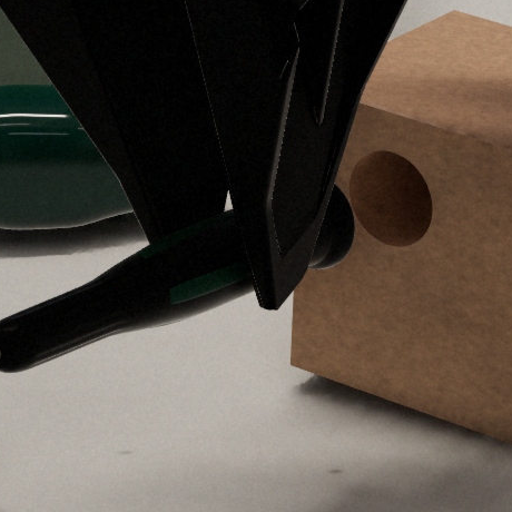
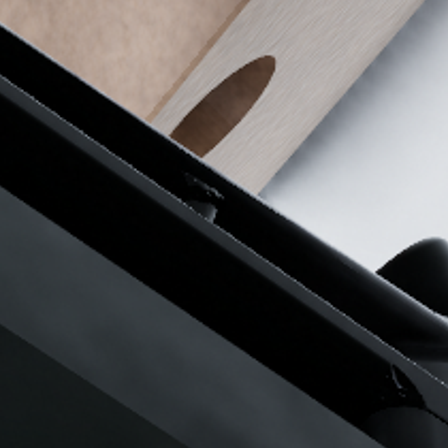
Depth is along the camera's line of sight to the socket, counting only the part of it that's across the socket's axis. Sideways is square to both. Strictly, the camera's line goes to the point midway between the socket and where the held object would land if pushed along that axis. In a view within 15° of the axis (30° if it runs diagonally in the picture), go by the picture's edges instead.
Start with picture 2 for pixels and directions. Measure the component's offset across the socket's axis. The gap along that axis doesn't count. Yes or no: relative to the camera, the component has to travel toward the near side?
No
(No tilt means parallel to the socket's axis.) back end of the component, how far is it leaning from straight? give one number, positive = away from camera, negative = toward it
-4°
